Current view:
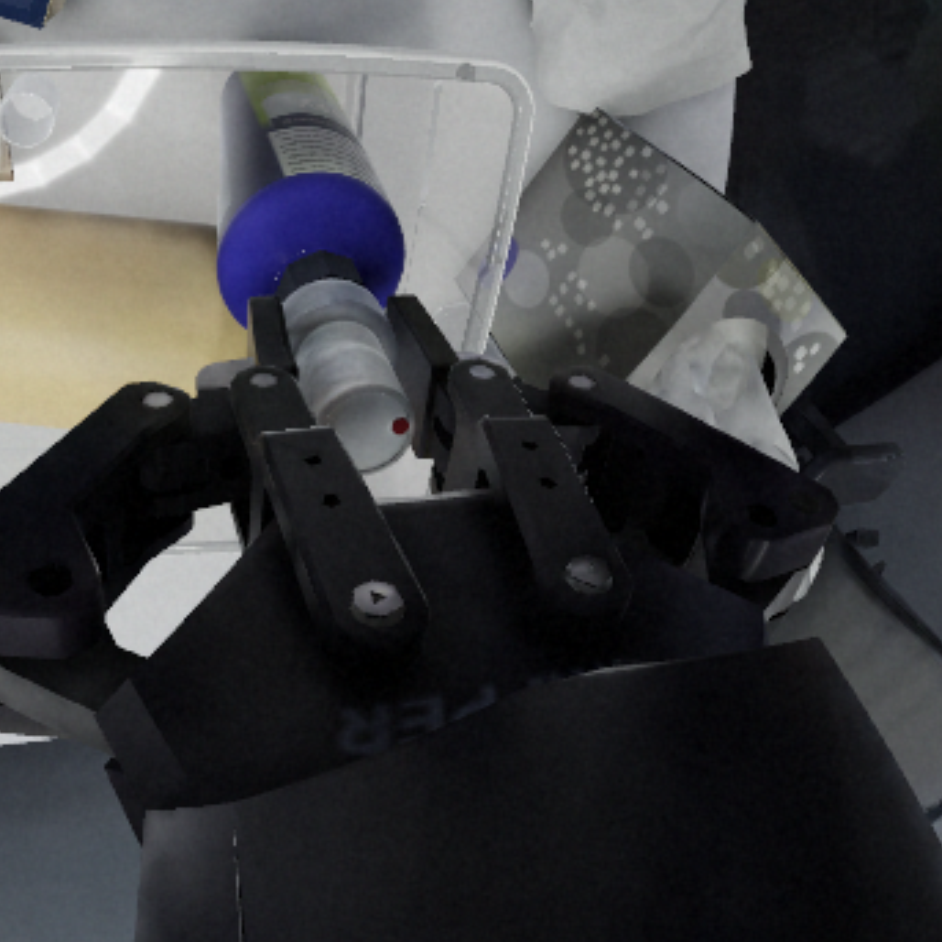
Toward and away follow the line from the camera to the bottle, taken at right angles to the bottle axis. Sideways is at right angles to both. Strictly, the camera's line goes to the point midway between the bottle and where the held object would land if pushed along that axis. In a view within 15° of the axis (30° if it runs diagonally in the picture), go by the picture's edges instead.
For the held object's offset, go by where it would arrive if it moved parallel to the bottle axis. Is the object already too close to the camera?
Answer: No
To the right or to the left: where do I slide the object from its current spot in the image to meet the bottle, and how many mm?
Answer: To the right, 1.7 mm
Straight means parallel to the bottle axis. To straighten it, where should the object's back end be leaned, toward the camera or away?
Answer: It should be leaned away from the camera.
